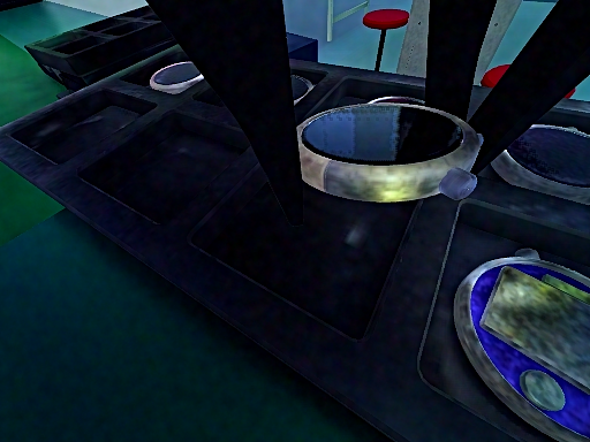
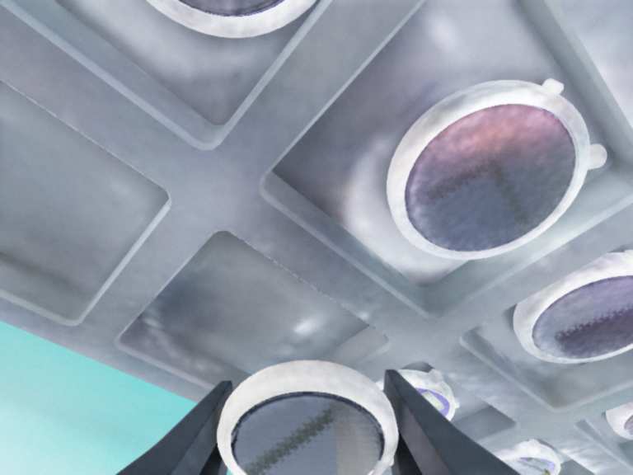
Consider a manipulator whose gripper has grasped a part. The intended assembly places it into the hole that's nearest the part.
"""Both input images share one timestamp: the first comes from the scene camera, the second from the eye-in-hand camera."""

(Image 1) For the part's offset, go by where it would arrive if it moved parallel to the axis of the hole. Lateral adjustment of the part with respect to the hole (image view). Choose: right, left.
Left
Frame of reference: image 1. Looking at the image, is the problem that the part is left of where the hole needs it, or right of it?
It's right of it.
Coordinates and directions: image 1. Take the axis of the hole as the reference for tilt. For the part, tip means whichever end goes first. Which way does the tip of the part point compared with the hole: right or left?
Right
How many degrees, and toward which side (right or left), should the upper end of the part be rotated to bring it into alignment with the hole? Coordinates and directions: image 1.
3° to the right
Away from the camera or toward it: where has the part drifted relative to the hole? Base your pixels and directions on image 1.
Away from it
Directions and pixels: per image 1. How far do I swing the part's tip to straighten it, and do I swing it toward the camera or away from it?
12°, away from the camera
